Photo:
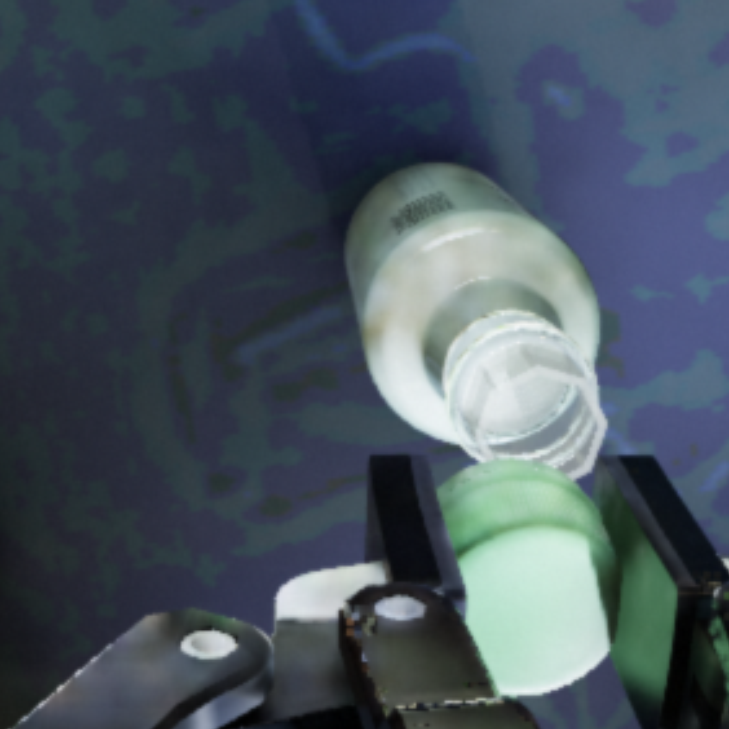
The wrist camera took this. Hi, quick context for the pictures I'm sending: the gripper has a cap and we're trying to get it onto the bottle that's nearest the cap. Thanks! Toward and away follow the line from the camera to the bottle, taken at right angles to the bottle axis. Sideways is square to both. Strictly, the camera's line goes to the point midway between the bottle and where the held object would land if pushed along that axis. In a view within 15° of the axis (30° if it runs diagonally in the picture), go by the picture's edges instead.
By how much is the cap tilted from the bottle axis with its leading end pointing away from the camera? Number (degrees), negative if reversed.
-4
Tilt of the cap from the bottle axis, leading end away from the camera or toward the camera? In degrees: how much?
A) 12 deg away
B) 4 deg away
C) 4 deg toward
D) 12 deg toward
C
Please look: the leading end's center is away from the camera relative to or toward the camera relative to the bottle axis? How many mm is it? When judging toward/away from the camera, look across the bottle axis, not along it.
1 mm away
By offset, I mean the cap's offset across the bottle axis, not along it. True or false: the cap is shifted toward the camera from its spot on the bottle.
False
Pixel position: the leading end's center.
(505, 543)
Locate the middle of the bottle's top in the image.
(541, 431)
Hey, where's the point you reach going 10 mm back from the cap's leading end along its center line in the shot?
(517, 579)
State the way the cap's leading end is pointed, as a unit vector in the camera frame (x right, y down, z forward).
[-0.04, -0.37, 0.93]
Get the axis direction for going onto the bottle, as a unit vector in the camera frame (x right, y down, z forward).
[-0.02, -0.29, 0.96]
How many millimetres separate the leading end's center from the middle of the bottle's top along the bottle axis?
30 mm
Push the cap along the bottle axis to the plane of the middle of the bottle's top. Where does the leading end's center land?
(475, 469)
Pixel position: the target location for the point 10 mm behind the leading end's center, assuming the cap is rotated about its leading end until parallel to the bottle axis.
(516, 573)
